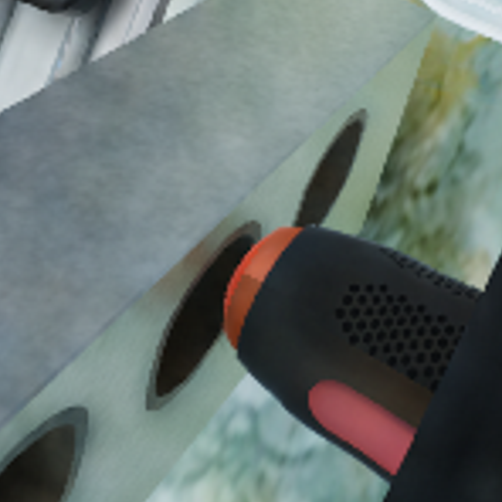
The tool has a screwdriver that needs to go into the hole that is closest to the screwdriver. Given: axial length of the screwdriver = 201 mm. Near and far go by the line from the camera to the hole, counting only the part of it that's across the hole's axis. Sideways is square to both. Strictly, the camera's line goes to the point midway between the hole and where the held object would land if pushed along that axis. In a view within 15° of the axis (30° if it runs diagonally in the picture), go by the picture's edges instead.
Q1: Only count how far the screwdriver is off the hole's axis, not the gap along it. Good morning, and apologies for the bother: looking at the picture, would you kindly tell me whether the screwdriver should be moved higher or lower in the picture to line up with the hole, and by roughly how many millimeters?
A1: Lower, by 8.4 mm

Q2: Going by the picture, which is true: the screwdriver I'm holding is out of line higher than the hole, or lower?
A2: higher

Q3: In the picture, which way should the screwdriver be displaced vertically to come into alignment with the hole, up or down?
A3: Down

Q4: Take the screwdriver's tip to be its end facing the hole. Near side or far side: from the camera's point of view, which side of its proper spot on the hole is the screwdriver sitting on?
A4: Near side

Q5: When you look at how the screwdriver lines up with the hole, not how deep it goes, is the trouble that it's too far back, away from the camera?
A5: No
